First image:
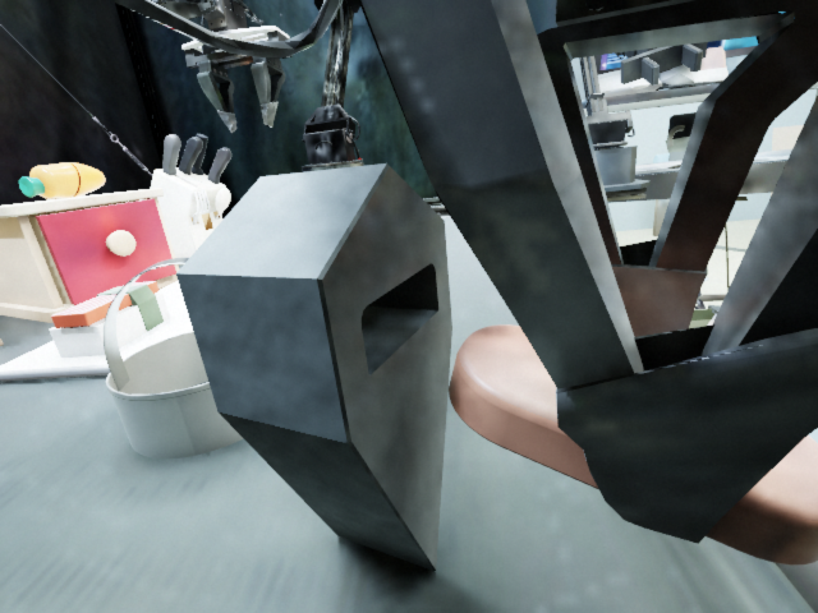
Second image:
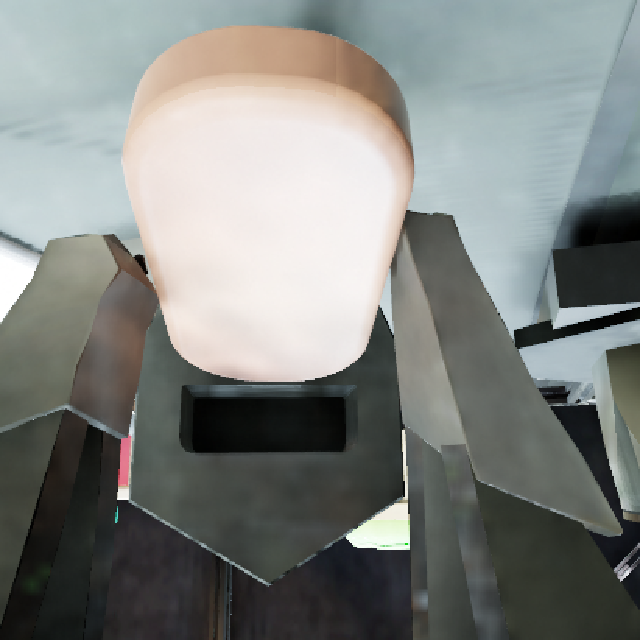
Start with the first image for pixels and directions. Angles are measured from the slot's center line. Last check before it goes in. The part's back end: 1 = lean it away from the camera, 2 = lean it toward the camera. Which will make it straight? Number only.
2
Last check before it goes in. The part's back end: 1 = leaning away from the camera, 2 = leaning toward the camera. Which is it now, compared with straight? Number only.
1
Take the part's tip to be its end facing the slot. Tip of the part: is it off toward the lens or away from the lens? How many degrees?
Toward the lens, 7.2°
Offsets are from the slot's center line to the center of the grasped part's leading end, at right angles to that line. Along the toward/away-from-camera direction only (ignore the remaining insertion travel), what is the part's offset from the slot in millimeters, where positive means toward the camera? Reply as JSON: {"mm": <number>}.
{"mm": -4.3}
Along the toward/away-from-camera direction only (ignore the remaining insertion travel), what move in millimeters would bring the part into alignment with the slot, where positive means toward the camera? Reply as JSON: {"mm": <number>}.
{"mm": 4.3}
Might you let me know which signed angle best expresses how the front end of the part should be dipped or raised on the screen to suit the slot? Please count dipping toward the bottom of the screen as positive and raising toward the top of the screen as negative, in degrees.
+14.1°
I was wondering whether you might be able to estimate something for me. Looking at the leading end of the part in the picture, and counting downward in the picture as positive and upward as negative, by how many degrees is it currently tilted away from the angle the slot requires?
-14.1°
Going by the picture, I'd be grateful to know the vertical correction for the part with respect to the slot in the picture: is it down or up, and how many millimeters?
Up, 9.0 mm
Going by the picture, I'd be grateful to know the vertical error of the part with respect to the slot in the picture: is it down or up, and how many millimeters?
Down, 9.0 mm
